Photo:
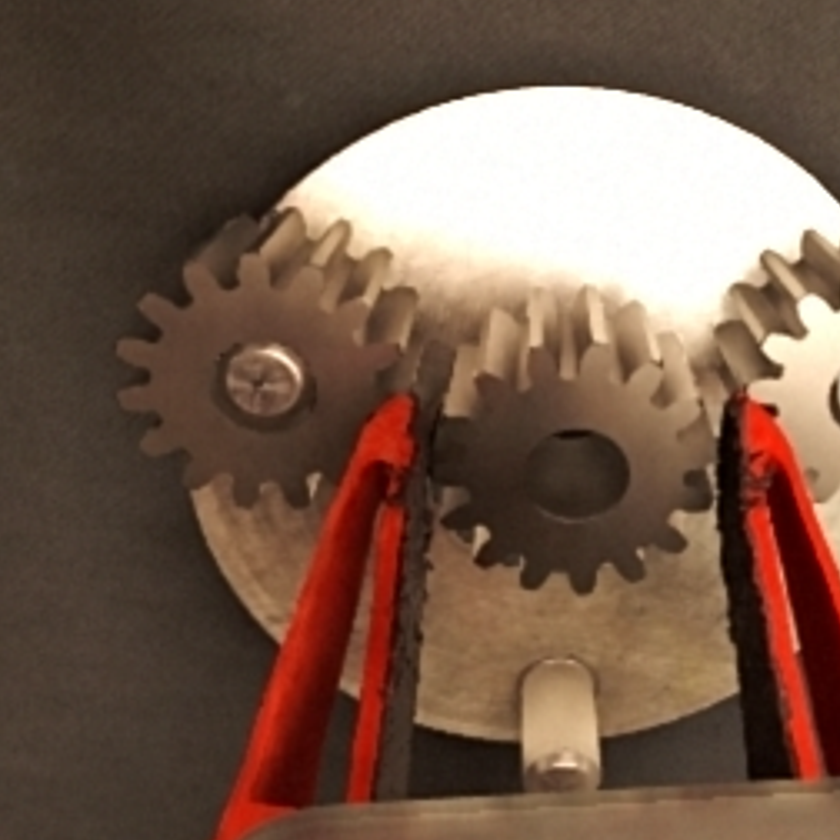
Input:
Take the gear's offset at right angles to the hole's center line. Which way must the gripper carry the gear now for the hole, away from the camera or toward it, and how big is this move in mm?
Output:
Away from the camera, 18.0 mm.
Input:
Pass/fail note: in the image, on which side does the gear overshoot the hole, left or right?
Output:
Right
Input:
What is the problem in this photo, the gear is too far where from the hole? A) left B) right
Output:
B
